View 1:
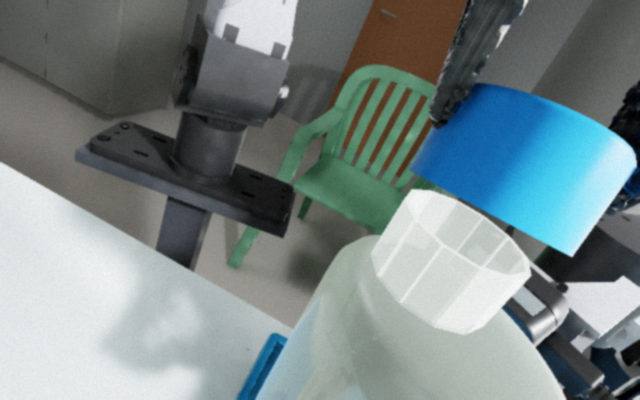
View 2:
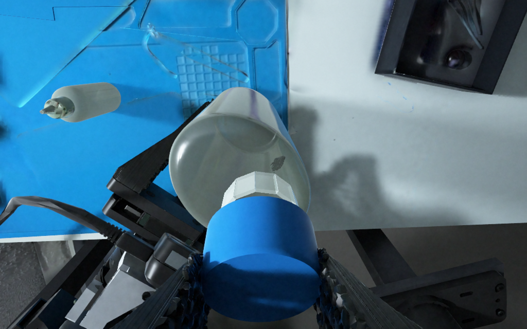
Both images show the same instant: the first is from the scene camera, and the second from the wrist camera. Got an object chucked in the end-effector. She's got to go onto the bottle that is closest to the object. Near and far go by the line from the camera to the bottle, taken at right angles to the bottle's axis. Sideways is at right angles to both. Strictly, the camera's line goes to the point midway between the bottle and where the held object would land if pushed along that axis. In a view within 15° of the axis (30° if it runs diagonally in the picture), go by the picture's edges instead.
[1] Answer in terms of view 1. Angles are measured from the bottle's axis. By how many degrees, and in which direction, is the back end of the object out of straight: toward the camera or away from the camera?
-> 16°, away from the camera

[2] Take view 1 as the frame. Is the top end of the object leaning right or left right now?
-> Left
